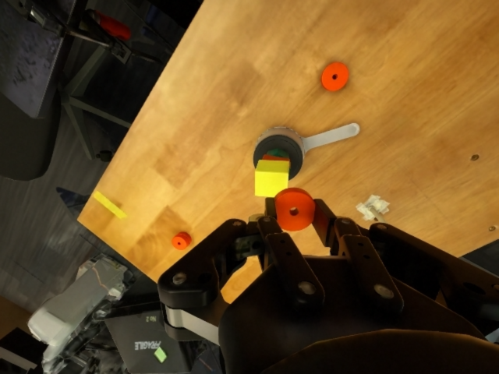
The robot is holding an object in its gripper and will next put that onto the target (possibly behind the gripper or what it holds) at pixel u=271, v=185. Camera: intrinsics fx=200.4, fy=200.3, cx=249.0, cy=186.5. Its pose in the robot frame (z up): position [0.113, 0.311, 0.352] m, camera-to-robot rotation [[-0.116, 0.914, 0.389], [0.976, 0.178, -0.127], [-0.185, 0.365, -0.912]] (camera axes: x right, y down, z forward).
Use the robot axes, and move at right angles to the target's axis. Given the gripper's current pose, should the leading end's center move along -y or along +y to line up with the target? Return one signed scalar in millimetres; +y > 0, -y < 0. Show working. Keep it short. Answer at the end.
Move right ≈ -21.4 mm, along [-0.08, 1.00, 0.00]
Move to the far side ≈ -3.6 mm, along [1.00, 0.08, 0.00]
y: -21.4 × 1.0 + -3.6 × 0.08 = -21.7 mm
So: -21.7
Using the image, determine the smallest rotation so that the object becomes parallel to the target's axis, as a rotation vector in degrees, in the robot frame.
[8, 3, 0]
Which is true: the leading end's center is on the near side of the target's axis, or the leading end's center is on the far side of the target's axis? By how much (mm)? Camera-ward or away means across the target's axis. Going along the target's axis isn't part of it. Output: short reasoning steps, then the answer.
Leading end at (292, 206), target at (271, 185)
Gap along the axis ≈ 36.7 mm
Pushed straight on, it lands at (291, 190)
Its miss has a component of 3.2 px to the far side
Scale that way ≈ 0.91 px/mm
Offset = 3.2 / 0.91 = 3.5 mm
So: 3.5 mm to the far side
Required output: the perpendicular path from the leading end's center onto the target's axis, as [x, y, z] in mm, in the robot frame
[-1.9, -21.6, 0.0]
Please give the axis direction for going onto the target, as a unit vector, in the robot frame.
[0.00, 0.00, -1.00]
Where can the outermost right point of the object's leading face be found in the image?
(313, 208)
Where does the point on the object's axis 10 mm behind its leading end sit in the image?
(294, 212)
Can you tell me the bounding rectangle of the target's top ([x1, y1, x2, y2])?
[254, 171, 288, 198]
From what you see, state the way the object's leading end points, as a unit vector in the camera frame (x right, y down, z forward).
[0.04, -0.35, 0.94]
